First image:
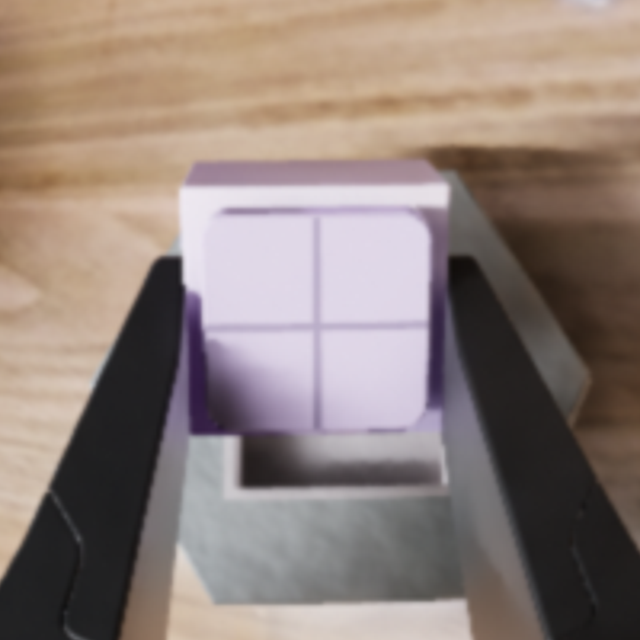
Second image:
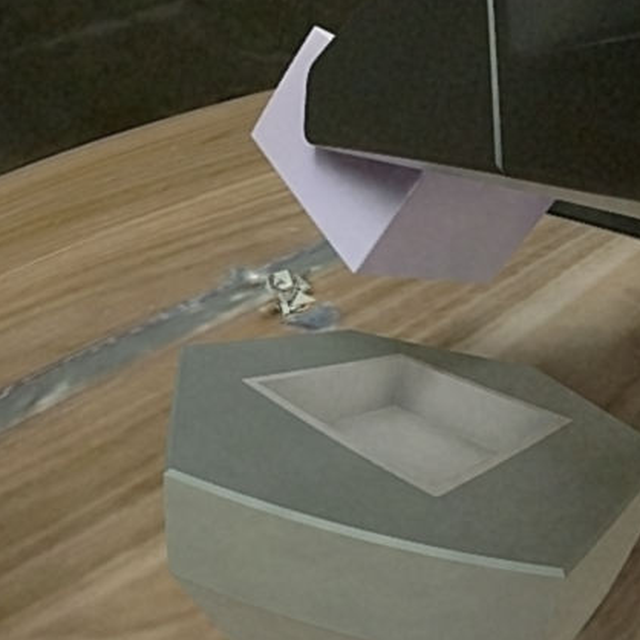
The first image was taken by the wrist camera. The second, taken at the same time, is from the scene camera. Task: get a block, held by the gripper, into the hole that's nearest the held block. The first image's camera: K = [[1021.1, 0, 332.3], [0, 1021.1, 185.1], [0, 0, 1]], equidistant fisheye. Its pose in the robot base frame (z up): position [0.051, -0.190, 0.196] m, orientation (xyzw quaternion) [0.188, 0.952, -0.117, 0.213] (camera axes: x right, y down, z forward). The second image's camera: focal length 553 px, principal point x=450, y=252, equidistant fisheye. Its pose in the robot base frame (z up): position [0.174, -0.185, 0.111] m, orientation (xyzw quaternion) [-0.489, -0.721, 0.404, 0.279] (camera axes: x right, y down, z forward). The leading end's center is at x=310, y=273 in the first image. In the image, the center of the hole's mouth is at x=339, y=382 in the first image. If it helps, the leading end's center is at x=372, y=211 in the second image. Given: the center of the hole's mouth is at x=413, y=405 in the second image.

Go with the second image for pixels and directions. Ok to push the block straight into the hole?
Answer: Not yet. Swing the block's tail end 23.8° left and 16.8° to the far side, pivoting on its leading end. Shift the block 1.12 cm right and 0.48 cm to the near side. Then push it straight in.
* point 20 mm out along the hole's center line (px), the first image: x=338, y=364
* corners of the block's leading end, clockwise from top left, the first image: x=193, y=161, x=426, y=158, x=422, y=377, x=200, y=381
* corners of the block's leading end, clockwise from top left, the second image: x=249, y=134, x=384, y=173, x=489, y=284, x=352, y=275
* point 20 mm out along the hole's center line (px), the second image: x=436, y=279
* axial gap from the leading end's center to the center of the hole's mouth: 2.80 cm
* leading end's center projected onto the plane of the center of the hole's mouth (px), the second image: x=345, y=382
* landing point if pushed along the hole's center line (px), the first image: x=316, y=312
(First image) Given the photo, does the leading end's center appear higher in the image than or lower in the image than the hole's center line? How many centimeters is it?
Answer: higher, 1.16 cm
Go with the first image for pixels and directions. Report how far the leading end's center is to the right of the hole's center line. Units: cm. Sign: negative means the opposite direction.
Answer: -0.37
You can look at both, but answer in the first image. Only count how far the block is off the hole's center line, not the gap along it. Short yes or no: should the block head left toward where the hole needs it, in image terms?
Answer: No
